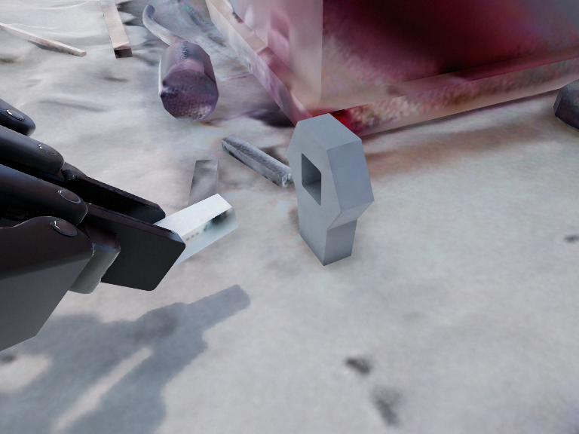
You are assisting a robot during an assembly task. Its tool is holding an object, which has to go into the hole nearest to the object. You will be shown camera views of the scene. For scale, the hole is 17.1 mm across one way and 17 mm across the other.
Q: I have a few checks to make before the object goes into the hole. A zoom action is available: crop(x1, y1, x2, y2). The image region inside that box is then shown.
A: crop(90, 80, 330, 320)
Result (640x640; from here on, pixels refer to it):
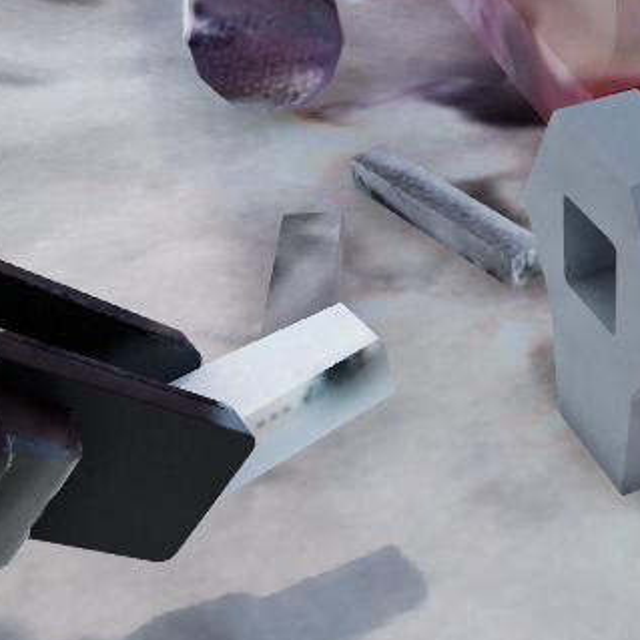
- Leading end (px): (372, 345)
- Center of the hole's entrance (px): (589, 264)
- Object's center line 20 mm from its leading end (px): (248, 411)
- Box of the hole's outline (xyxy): [562, 191, 617, 338]
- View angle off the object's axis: 77°
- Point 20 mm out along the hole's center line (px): (470, 302)
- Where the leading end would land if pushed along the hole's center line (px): (589, 275)

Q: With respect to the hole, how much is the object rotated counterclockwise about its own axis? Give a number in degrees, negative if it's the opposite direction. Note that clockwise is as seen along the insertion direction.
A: -3

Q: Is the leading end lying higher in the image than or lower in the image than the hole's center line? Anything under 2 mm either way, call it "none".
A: none

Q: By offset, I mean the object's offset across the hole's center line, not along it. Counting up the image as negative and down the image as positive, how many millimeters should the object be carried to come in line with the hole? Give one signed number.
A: -2 mm

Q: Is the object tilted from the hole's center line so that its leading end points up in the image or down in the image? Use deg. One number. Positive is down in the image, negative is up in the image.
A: -10
